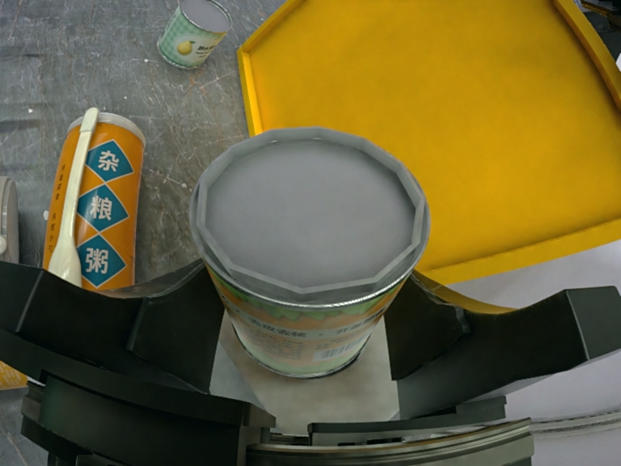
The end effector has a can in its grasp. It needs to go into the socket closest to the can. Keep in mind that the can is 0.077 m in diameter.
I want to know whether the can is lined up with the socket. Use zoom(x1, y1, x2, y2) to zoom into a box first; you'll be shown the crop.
zoom(100, 90, 470, 460)
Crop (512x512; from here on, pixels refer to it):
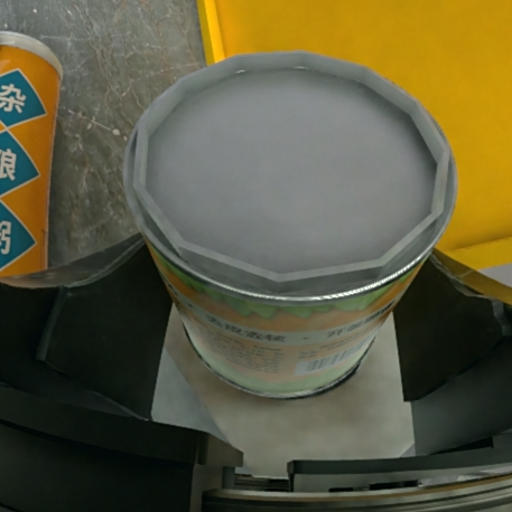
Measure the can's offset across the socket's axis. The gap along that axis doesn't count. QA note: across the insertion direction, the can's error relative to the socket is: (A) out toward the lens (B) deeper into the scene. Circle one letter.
A
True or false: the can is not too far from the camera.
True
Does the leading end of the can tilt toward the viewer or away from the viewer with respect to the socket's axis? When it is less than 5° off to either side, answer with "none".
none
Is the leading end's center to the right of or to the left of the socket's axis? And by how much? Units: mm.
4 mm left
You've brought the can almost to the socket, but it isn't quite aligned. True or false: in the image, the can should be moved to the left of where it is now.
False
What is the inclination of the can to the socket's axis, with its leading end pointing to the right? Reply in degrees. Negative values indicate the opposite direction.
0.0
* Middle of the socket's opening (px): (290, 314)
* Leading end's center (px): (281, 299)
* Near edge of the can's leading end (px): (270, 397)
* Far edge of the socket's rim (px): (297, 241)
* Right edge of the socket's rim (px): (376, 321)
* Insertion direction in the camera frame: [-0.05, 0.62, 0.78]
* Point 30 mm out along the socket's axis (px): (294, 284)
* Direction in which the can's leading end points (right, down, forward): [-0.05, 0.62, 0.78]
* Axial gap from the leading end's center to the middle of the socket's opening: 26 mm
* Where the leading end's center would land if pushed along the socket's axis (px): (279, 323)
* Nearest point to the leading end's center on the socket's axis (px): (293, 288)
